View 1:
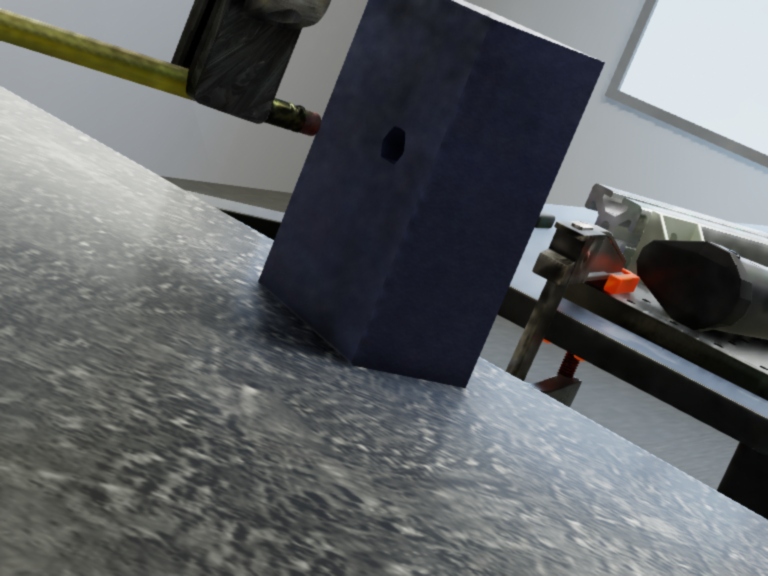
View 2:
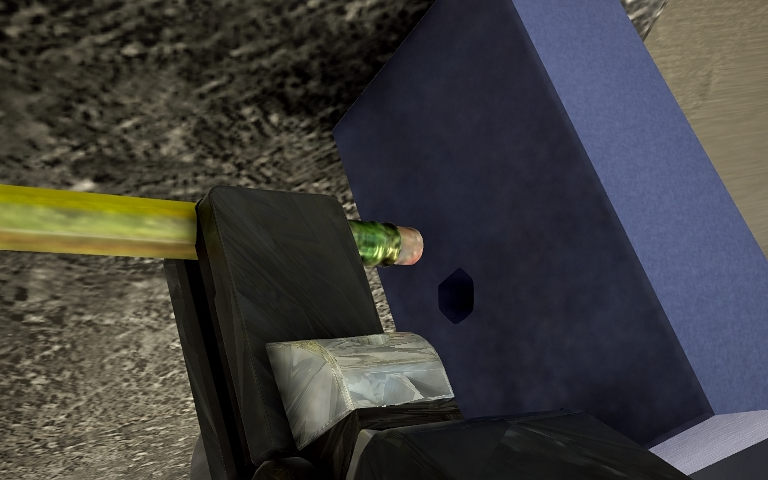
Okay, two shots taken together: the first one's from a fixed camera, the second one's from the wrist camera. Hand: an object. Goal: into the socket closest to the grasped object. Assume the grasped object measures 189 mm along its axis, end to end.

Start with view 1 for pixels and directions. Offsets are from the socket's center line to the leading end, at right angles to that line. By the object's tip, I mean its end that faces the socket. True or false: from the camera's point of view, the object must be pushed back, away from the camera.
False
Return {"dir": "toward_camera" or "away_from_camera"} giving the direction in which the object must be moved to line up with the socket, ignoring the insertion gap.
{"dir": "toward_camera"}
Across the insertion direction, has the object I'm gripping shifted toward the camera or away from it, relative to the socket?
It has shifted away from the camera.
